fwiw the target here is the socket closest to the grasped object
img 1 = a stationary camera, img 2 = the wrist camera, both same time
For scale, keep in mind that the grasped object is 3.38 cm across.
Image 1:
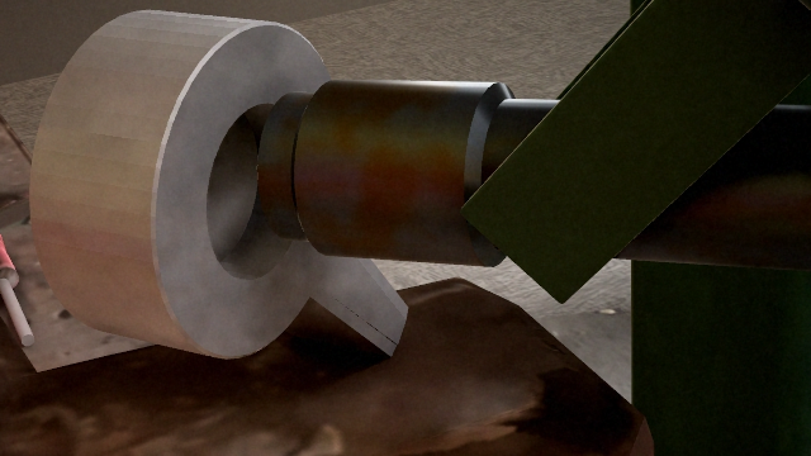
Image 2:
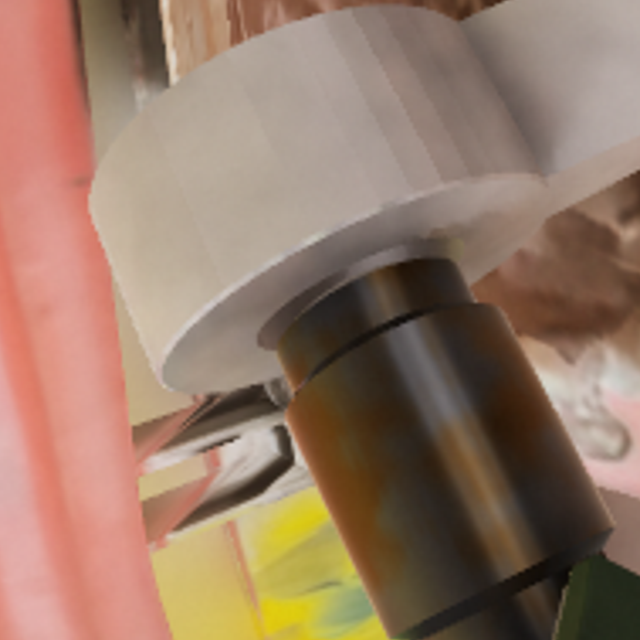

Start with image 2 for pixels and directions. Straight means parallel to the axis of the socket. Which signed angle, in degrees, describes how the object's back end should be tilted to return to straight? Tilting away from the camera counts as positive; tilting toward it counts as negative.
+7°
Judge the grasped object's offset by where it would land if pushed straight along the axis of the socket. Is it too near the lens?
Yes
